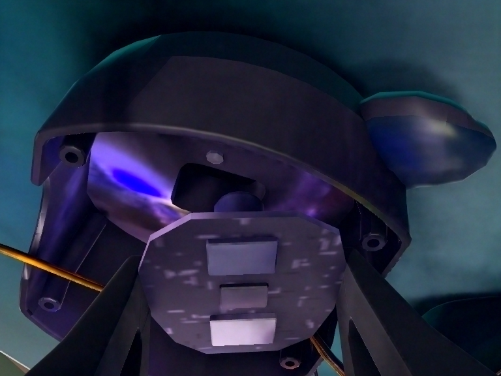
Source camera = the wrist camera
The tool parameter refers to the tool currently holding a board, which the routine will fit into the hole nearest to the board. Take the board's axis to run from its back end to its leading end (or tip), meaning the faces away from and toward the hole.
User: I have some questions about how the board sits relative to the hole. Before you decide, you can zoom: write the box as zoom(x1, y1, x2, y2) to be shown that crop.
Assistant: zoom(160, 110, 390, 340)
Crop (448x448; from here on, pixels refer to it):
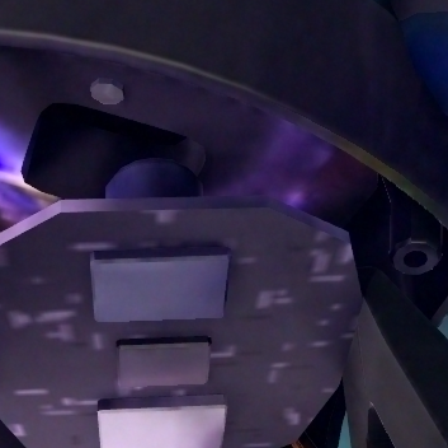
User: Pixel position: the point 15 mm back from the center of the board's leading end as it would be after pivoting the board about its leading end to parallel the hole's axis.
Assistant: (134, 288)
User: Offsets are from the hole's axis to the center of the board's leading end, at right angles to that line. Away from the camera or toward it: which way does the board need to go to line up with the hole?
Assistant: away
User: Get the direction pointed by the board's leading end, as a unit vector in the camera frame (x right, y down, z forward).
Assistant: [-0.05, -0.81, 0.58]
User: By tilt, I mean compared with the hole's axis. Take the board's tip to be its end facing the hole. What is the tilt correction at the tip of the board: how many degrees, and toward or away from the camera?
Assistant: 2° toward the camera
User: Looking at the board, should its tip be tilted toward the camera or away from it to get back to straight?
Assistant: toward
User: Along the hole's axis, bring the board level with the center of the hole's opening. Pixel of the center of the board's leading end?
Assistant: (155, 169)
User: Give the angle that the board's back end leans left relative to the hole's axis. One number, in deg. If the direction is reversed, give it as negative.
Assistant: -11
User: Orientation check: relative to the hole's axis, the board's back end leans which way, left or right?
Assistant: Right
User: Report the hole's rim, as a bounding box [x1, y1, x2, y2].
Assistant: [14, 94, 216, 227]
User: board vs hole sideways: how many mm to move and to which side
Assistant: 5.6 mm, left
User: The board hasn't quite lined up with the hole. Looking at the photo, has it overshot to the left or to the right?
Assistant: It has overshot to the right.
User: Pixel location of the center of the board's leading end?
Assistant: (153, 181)
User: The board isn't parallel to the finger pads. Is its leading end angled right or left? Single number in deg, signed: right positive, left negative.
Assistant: 0
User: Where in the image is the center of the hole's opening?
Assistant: (110, 165)
